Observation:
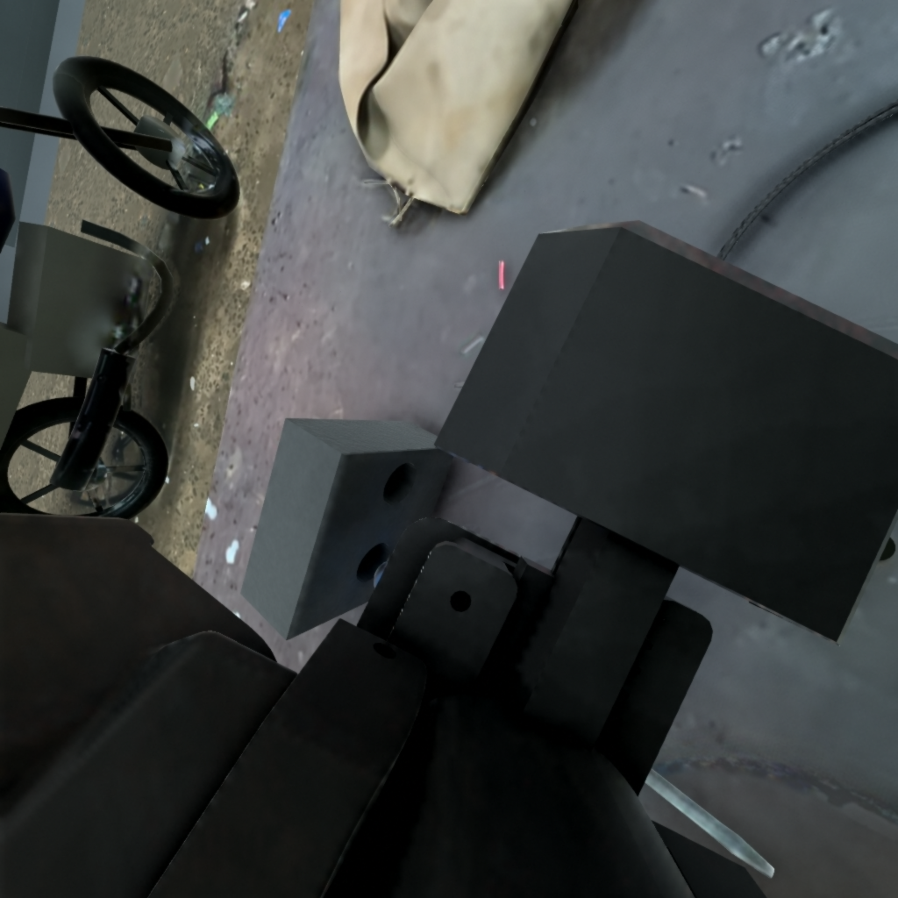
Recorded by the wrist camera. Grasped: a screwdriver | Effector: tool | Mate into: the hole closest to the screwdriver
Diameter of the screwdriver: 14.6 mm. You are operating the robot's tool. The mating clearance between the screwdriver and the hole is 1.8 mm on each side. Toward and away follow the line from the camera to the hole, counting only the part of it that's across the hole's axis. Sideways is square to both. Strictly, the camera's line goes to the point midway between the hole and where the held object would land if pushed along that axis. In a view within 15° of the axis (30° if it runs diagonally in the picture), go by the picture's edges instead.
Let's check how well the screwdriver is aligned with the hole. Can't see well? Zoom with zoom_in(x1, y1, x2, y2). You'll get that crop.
zoom_in(330, 520, 430, 620)
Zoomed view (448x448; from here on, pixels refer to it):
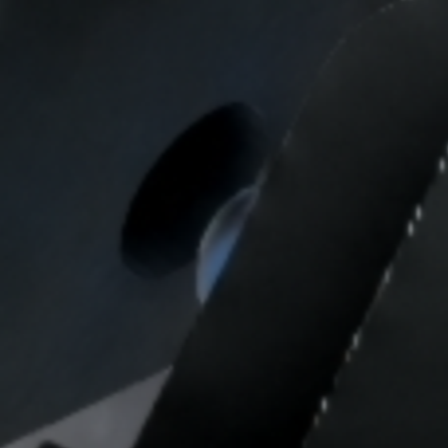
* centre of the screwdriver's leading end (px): (233, 226)
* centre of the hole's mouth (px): (196, 190)
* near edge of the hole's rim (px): (156, 160)
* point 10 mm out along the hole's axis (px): (275, 251)
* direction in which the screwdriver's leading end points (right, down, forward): [-0.75, -0.39, 0.53]
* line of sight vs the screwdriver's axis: 58.8 deg
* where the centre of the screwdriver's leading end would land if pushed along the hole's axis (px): (193, 195)
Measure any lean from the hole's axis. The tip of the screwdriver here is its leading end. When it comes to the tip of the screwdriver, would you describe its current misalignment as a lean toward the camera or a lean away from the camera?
Away
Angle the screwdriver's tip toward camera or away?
toward
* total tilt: 4.0 deg
